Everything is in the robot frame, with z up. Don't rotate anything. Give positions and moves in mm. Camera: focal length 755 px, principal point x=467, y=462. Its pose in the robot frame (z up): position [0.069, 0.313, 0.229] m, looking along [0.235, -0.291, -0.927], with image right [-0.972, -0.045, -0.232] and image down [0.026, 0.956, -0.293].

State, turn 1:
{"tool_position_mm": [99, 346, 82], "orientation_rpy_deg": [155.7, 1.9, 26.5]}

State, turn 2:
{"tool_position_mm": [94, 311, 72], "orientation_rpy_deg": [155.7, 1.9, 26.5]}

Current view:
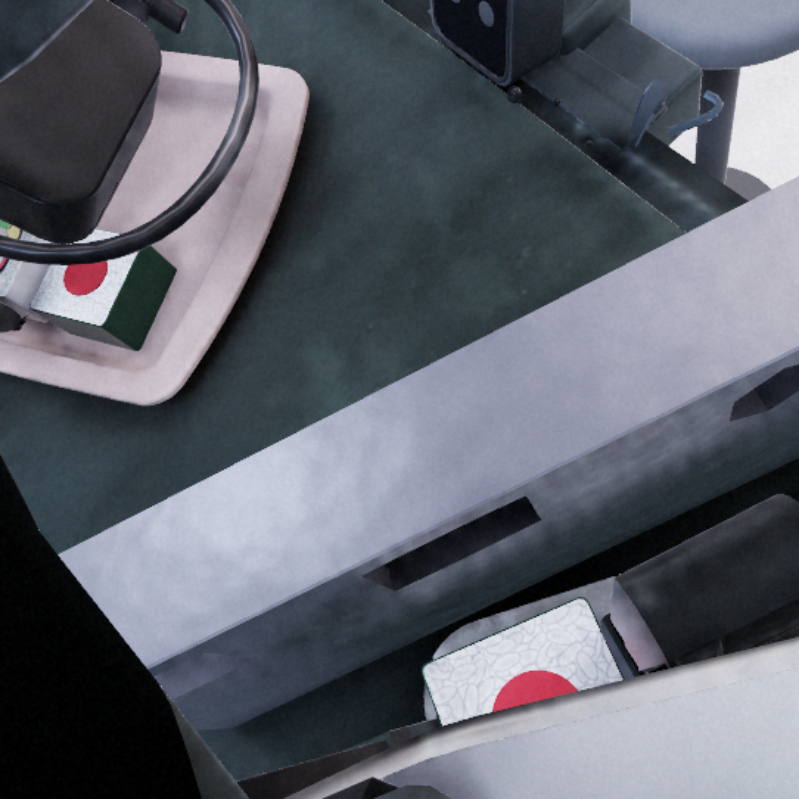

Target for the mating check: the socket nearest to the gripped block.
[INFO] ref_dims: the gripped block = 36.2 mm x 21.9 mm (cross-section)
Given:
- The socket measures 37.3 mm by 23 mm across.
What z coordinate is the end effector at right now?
72 mm
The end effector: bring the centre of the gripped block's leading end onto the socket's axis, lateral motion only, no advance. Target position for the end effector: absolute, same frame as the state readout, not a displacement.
[95, 312, 79]
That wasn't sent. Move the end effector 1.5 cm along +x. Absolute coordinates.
[109, 311, 72]
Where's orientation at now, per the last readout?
[155.7, 1.9, 26.5]
